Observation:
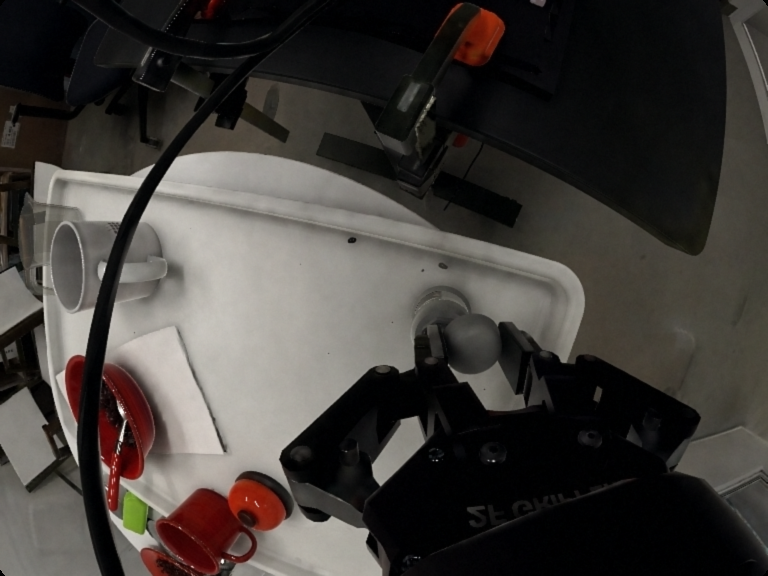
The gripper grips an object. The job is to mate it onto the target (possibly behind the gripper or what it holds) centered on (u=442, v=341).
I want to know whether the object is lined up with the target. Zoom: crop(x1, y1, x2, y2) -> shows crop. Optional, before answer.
crop(380, 260, 560, 440)
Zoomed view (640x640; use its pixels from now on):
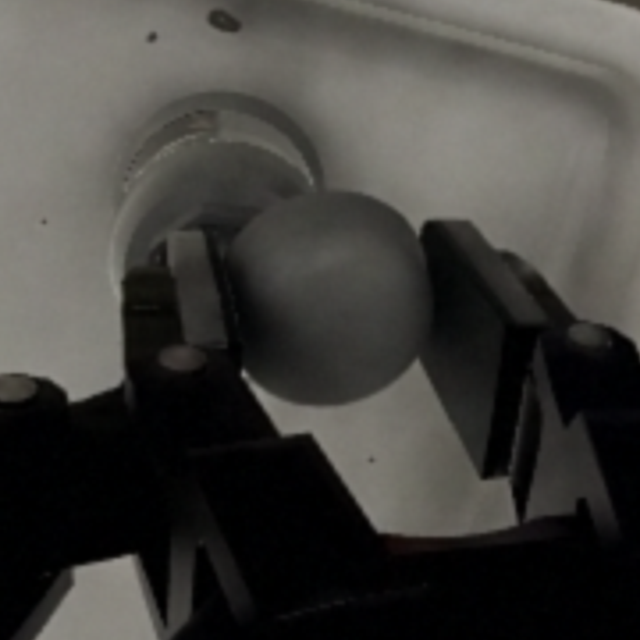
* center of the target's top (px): (221, 291)
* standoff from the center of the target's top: 8.7 mm
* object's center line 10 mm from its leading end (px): (334, 325)
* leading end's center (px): (322, 287)
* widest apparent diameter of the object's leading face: 216 px
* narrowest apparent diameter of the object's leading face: 179 px
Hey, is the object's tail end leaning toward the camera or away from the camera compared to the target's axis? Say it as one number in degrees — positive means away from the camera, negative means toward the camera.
15
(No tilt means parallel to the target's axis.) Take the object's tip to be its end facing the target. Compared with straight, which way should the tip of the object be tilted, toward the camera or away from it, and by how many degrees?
Away from the camera, 15°
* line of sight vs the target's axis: 17°
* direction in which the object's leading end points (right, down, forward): [0.05, -0.38, 0.92]
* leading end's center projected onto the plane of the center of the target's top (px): (316, 270)
